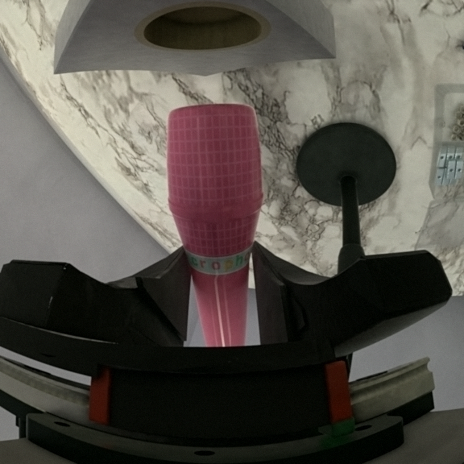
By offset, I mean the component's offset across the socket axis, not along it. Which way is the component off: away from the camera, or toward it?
away
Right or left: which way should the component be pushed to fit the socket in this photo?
It should be pushed to the left.
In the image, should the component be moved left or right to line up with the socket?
Left
